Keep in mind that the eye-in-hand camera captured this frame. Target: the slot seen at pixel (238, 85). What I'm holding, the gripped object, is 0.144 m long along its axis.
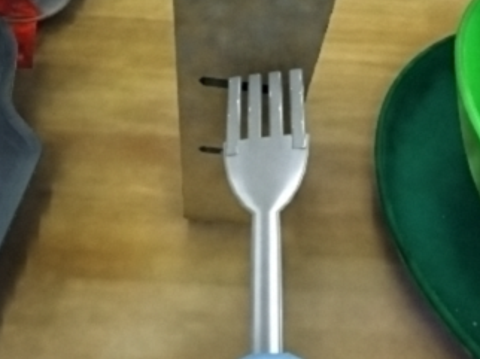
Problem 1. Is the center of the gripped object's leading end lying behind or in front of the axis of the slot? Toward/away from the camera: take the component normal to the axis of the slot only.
in front
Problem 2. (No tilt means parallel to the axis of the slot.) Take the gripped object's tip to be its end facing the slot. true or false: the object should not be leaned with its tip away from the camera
false
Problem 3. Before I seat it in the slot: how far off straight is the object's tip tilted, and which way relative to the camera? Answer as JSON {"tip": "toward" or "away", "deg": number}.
{"tip": "toward", "deg": 9}
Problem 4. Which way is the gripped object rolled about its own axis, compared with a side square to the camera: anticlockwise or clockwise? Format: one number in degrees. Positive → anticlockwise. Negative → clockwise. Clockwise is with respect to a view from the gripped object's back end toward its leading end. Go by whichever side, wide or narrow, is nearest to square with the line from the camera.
13
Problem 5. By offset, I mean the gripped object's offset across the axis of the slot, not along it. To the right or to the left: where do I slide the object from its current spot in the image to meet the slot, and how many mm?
To the left, 6 mm
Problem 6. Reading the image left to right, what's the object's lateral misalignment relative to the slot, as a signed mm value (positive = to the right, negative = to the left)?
+6 mm
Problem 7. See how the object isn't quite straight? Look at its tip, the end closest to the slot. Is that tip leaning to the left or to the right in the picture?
Left
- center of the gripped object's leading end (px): (265, 73)
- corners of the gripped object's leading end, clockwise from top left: (228, 76), (301, 66), (302, 70), (230, 79)
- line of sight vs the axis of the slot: 51 degrees
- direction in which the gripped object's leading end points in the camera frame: [-0.03, -0.86, 0.52]
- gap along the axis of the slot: 4 mm
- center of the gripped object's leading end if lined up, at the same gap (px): (237, 97)
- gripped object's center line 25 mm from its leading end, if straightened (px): (255, 168)
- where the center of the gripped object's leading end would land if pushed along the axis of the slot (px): (266, 61)
